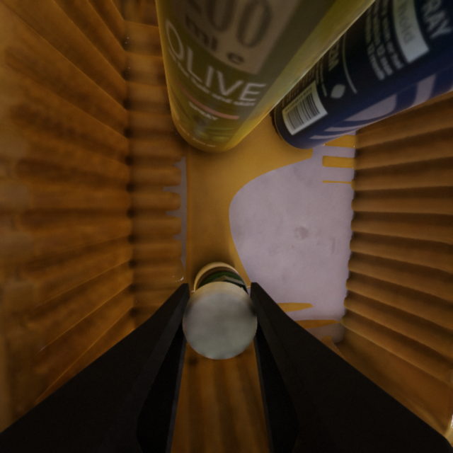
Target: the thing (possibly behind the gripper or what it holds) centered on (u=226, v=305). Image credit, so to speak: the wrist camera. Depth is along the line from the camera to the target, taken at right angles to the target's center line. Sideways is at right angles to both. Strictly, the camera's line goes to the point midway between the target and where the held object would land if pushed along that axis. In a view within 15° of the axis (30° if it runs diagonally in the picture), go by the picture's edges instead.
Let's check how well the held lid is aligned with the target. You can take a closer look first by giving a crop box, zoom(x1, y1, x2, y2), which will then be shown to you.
zoom(150, 240, 290, 380)
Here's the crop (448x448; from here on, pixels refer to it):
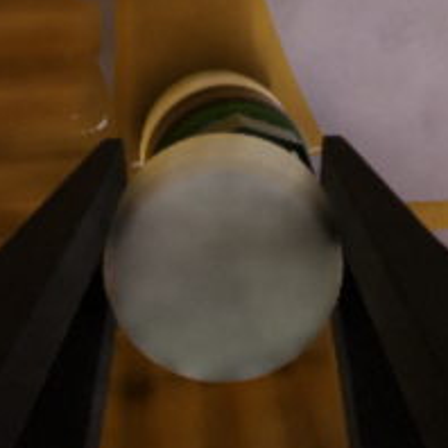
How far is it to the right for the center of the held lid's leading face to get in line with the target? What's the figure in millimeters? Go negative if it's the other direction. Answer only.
+4.4
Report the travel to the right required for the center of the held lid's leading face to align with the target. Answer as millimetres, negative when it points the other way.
+4.4
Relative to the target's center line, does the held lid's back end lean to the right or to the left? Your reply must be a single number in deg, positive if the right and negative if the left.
-11.3
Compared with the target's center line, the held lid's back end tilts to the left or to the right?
left
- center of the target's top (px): (244, 209)
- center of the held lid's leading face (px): (224, 238)
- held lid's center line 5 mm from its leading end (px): (223, 258)
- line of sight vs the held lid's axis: 30.8°
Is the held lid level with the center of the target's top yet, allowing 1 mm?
no
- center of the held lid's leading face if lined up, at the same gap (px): (255, 233)
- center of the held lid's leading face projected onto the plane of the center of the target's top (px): (215, 213)
